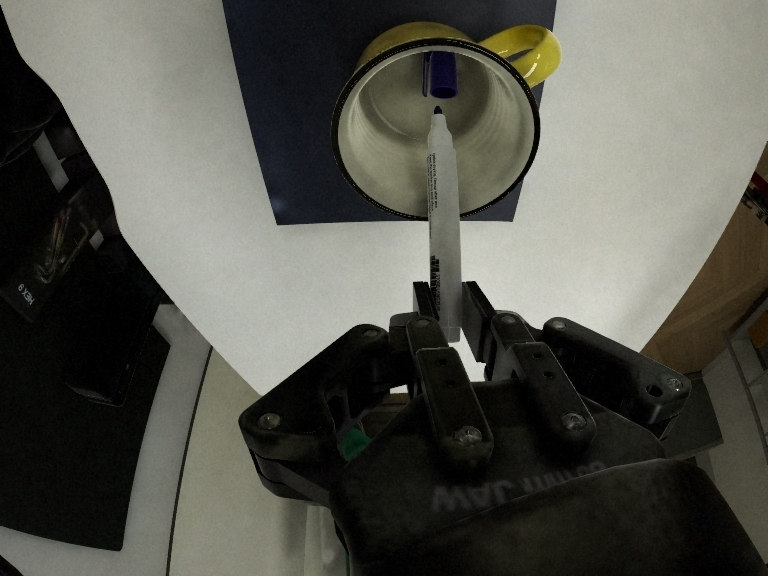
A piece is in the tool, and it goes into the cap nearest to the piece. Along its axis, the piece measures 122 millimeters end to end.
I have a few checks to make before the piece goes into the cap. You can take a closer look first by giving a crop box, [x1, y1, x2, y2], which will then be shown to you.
[390, 60, 500, 170]
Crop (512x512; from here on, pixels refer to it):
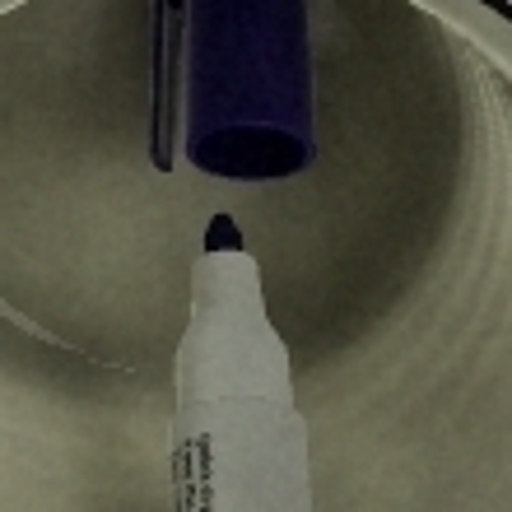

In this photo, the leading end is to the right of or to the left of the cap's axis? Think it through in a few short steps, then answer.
Leading end at (221, 213), cap at (250, 152)
Gap along the axis ≈ 10.1 mm
Pushed straight in, it lands at (220, 140)
Its miss has a component of 30.1 px left
Scale that way ≈ 8.54 px/mm
Offset = 30.1 / 8.54 = 3.5 mm
Answer: Left

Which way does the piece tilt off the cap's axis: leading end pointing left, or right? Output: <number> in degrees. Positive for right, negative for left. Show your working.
Leading end at (221, 213)
30 mm back along its center line: (236, 440)
If it were straight, that would be at (222, 453)
The difference has a component of 14.9 px right
At about 9.18 px/mm, that's 14.9 / 9.18 = 1.6 mm
Its rear end leans asin(1.6 / 30) = 3° that way, so its leading end points left
Answer: -3

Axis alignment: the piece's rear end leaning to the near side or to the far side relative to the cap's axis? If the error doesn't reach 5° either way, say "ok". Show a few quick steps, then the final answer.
Leading end at (221, 213)
30 mm back along its center line: (236, 440)
If it were straight, that would be at (222, 453)
The difference has a component of 11.1 px to the near side
At about 2.91 px/mm, that's 11.1 / 2.91 = 3.8 mm
Its rear end leans asin(3.8 / 30) = 7° that way, so its leading end points to the far side
Answer: Near side
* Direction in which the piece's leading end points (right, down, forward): [0.00, -1.00, 0.09]
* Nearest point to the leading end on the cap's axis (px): (252, 225)
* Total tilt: 8°
